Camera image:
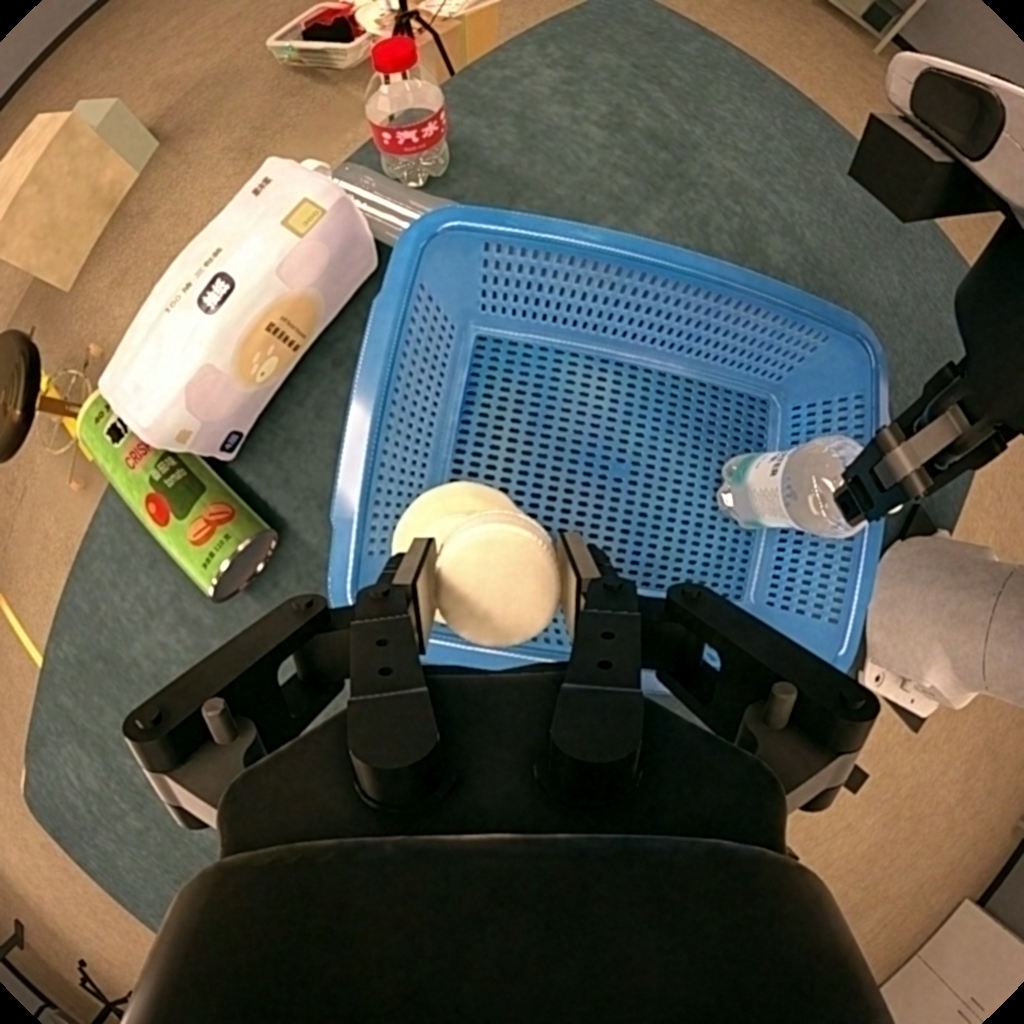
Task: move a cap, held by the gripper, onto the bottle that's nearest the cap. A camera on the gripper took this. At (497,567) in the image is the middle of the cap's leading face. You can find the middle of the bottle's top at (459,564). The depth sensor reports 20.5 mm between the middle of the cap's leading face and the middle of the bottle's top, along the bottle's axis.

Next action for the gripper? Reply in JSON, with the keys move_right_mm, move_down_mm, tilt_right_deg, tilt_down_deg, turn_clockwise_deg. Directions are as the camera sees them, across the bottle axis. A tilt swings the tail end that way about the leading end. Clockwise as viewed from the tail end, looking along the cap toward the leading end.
{"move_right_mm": -14.1, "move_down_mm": 1.5, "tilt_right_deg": 1, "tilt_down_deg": -11, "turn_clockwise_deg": 0}
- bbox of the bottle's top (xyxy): [413, 518, 504, 609]
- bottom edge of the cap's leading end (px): (497,622)
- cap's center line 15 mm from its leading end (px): (497,583)
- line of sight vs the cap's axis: 18 deg
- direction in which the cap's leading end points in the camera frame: [-0.03, -0.20, 0.98]
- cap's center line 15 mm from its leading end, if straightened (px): (498,574)
